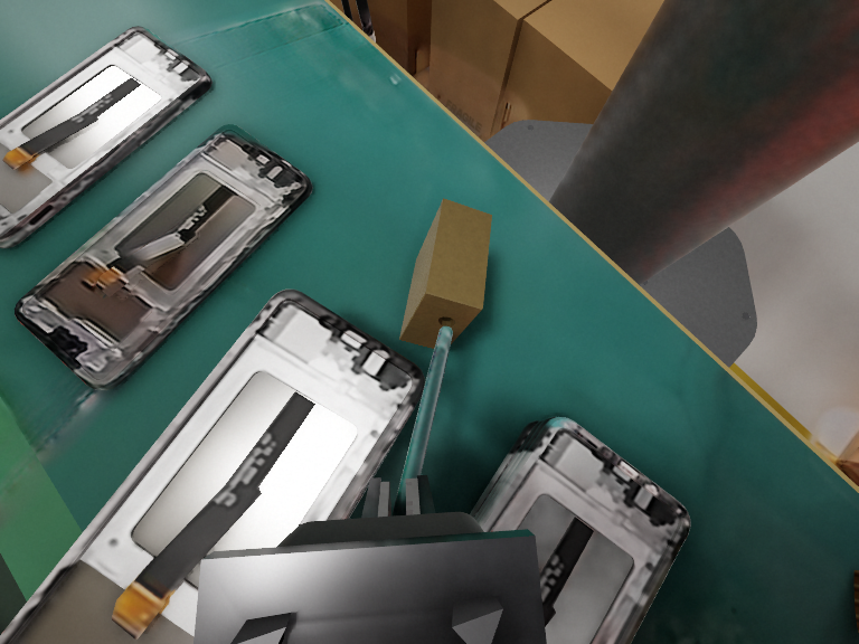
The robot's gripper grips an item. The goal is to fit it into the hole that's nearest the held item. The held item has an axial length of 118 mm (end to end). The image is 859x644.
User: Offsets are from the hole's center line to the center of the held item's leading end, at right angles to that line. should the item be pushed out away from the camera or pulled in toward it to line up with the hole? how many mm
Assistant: pushed out away from the camera, 9.7 mm
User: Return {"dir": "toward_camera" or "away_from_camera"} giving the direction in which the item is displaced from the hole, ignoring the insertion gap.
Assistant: {"dir": "toward_camera"}
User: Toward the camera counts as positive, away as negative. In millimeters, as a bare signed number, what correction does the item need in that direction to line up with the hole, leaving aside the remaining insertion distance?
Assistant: -9.7
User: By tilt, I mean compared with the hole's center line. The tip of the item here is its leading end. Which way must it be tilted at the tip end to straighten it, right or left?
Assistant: left
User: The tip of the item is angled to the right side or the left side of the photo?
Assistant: It is angled to the right side.
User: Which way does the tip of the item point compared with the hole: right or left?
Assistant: Right
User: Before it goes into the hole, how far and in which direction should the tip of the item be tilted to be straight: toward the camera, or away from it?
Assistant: 5.5° away from the camera
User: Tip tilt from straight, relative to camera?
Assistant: 5.5° toward the camera.
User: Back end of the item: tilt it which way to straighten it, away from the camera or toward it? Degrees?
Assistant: Toward the camera, 5.5°
